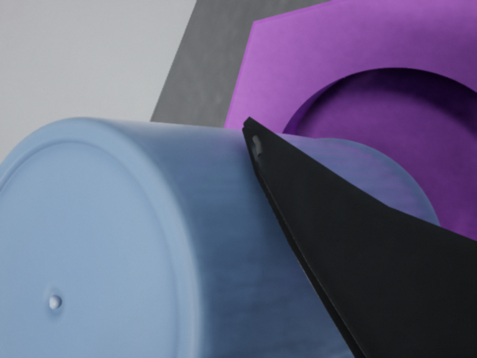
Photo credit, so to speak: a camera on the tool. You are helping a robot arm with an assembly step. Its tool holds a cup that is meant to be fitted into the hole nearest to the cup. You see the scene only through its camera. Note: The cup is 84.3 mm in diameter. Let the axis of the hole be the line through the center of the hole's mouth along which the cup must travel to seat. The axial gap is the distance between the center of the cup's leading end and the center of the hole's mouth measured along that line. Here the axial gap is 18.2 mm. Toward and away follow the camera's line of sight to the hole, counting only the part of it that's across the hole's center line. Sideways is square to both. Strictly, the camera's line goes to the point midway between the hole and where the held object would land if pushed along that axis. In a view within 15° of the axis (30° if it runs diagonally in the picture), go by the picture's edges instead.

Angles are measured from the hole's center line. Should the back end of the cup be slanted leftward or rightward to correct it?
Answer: It should be slanted rightward.
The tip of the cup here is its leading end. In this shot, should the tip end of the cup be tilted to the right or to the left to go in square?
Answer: It should be tilted to the left.
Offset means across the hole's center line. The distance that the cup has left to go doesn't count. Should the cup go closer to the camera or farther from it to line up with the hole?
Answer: Closer
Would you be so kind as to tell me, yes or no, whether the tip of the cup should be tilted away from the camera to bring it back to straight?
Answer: No
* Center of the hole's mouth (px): [384, 192]
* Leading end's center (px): [319, 252]
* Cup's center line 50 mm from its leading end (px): [249, 266]
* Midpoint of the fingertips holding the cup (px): [156, 251]
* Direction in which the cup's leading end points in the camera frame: [0.54, 0.07, 0.84]
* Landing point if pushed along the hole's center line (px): [332, 231]
